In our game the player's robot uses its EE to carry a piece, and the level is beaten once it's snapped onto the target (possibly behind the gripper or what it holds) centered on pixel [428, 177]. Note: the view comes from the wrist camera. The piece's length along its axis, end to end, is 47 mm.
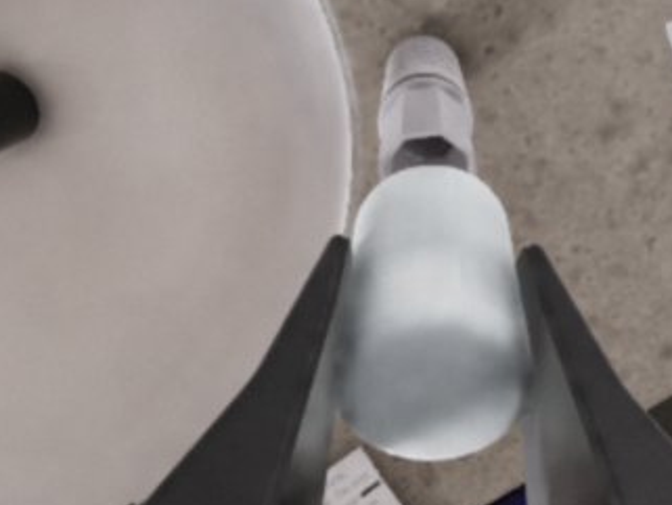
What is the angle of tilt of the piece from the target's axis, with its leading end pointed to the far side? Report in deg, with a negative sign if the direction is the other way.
-7
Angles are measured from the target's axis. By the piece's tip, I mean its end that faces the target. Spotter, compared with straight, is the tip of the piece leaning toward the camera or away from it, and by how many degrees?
Toward the camera, 7°
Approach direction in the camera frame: [-0.10, -0.35, 0.93]
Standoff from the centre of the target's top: 32.2 mm
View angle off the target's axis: 20°
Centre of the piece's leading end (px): (431, 228)
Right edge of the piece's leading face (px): (505, 225)
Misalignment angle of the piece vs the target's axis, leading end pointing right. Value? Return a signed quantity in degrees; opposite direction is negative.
1
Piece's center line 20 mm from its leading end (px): (432, 287)
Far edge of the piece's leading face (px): (435, 289)
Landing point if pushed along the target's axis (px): (429, 174)
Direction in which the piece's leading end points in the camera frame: [-0.08, -0.46, 0.89]
